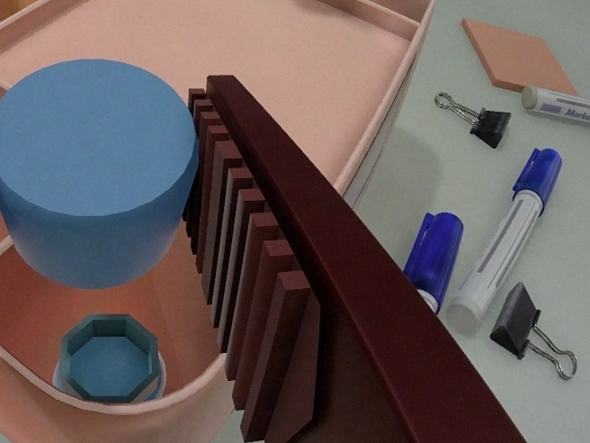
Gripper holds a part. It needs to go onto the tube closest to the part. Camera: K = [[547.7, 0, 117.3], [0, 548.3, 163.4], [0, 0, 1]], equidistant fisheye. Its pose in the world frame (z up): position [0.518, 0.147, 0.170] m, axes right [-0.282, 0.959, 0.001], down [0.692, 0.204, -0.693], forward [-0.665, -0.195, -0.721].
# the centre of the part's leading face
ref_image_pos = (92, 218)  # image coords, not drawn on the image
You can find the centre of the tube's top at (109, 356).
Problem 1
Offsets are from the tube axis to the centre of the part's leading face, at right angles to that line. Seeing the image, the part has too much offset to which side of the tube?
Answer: The left
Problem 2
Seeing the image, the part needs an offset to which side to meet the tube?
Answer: The right
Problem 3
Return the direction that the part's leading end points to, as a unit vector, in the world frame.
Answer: [-0.09, -0.05, -0.99]
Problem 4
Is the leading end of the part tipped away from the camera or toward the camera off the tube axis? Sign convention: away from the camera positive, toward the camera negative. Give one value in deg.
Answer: 6
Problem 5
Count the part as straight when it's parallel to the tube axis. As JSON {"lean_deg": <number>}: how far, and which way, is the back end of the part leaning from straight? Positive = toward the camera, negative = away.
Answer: {"lean_deg": 6}
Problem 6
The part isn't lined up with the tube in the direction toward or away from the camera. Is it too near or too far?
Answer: Too far
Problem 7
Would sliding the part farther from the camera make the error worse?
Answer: Yes
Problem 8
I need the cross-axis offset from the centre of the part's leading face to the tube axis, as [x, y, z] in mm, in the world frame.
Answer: [7.2, 4.4, 0.0]
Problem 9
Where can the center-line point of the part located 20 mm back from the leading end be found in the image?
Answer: (90, 132)
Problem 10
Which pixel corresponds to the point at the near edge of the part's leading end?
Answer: (95, 293)
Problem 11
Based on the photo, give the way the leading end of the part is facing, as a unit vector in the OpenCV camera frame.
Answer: [-0.02, 0.62, 0.79]
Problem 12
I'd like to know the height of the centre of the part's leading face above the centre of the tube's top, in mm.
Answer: 33.9 mm
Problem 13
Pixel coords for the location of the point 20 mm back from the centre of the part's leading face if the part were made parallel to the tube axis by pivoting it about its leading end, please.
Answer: (87, 121)
